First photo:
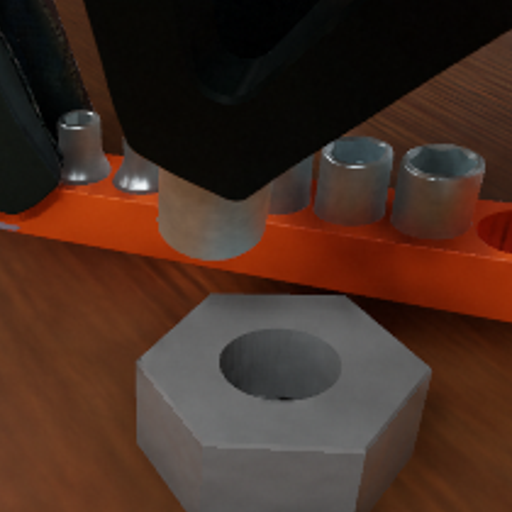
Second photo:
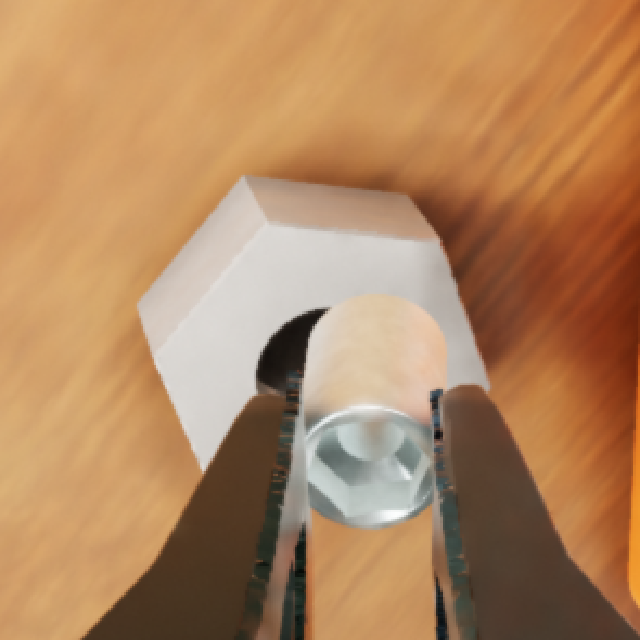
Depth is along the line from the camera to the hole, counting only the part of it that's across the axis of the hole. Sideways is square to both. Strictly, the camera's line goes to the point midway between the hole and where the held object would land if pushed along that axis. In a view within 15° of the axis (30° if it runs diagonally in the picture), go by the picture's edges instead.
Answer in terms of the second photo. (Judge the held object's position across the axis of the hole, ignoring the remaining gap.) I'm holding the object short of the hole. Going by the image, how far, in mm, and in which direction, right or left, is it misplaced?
5.8 mm, right
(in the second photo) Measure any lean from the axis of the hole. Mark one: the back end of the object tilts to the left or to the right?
left
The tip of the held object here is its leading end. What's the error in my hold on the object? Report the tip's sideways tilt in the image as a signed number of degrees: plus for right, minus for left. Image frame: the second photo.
17°
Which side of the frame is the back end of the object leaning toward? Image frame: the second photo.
Left
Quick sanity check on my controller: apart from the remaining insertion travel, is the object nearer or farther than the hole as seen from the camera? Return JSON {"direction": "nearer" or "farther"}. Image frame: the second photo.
{"direction": "nearer"}
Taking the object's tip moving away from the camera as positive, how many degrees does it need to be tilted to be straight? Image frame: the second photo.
2°
